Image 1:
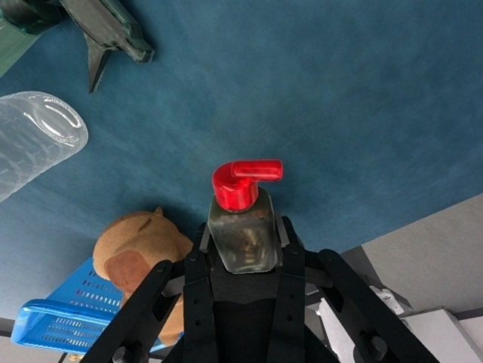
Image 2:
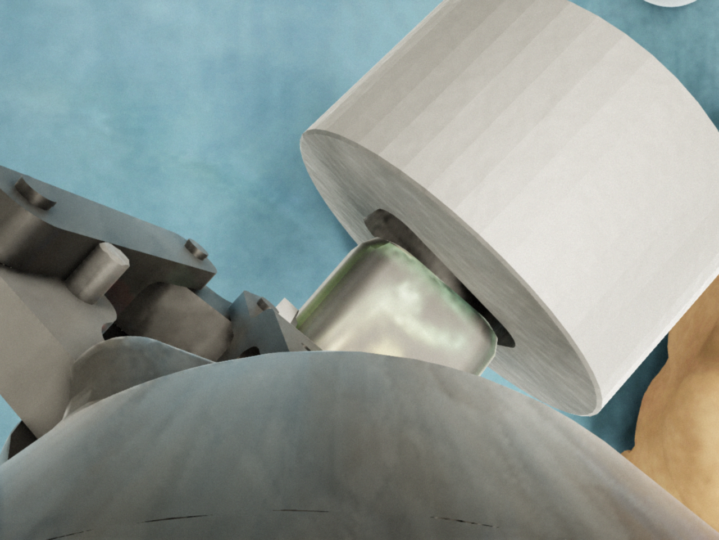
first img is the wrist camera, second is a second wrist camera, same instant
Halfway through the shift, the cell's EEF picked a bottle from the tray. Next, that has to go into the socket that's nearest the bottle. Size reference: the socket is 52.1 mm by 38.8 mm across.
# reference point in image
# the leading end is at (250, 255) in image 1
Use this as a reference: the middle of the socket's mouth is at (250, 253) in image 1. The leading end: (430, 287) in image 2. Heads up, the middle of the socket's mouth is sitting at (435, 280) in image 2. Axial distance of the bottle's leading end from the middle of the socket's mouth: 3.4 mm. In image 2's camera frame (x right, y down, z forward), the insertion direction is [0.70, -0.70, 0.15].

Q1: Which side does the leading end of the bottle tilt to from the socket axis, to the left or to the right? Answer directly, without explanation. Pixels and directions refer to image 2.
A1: Left
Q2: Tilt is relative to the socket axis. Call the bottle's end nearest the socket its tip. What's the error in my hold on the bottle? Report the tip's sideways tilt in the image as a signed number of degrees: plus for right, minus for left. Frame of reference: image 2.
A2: -4.8°
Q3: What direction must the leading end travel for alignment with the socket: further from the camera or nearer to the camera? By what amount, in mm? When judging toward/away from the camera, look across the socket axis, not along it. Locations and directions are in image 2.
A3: 3.8 mm further
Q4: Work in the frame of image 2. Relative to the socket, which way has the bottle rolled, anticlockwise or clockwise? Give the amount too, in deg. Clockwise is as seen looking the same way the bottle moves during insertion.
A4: 2.2° anticlockwise
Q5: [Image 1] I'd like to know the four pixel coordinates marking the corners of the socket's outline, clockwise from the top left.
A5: (225, 237), (274, 236), (279, 274), (221, 274)
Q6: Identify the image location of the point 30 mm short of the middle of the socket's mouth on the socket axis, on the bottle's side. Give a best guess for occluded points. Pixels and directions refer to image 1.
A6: (249, 235)
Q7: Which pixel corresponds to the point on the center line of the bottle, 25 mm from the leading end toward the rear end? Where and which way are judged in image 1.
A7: (247, 240)
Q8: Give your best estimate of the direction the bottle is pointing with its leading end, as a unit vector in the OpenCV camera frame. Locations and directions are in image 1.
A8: [0.14, 0.77, 0.63]
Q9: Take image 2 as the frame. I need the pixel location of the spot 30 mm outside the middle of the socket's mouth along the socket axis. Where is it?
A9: (361, 357)
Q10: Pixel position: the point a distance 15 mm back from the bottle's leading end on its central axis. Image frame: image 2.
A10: (396, 329)
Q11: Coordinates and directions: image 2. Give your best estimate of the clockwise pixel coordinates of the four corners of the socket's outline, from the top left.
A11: (358, 221), (386, 203), (527, 350), (474, 339)
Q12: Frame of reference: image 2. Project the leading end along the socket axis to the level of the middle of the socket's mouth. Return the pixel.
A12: (438, 279)
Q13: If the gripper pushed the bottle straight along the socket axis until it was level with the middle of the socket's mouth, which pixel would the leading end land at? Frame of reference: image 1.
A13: (250, 257)
